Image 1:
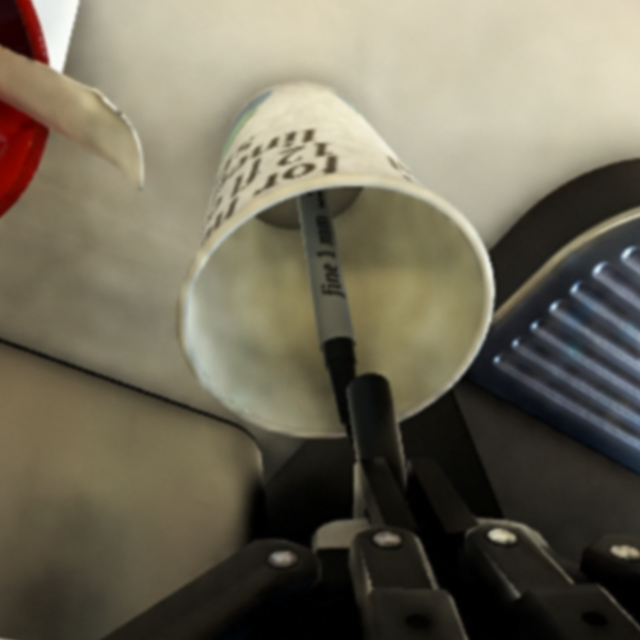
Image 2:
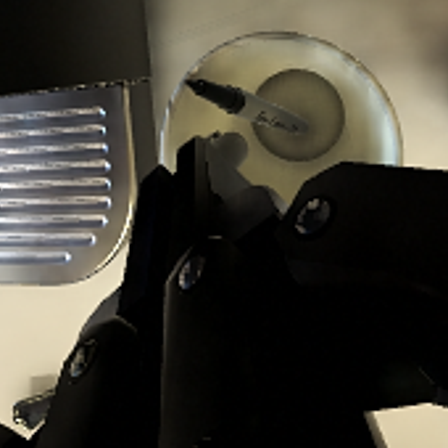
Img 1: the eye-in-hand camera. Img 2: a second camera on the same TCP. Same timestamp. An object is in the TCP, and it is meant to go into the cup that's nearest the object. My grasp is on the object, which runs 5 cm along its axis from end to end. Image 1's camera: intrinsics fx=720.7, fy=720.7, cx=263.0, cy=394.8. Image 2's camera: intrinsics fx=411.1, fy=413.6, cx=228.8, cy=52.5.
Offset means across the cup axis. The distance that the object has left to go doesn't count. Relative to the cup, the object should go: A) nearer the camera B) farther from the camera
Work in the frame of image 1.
A
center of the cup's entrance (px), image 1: [335, 327]
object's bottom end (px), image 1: [368, 389]
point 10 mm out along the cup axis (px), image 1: [341, 348]
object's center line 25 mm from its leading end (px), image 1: [380, 455]
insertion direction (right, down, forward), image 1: [-0.06, -0.65, 0.75]
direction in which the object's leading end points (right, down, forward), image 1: [-0.01, -0.67, 0.74]
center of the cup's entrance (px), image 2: [274, 151]
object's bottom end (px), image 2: [231, 149]
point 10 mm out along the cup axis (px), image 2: [270, 158]
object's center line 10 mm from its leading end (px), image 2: [225, 155]
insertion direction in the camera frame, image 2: [0.22, 0.01, 0.97]
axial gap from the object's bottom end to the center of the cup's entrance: 15 mm
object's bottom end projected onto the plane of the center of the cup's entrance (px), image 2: [240, 141]
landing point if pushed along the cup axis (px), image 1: [359, 356]
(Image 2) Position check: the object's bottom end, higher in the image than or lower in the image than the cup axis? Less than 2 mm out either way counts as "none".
higher
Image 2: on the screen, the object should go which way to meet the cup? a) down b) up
a
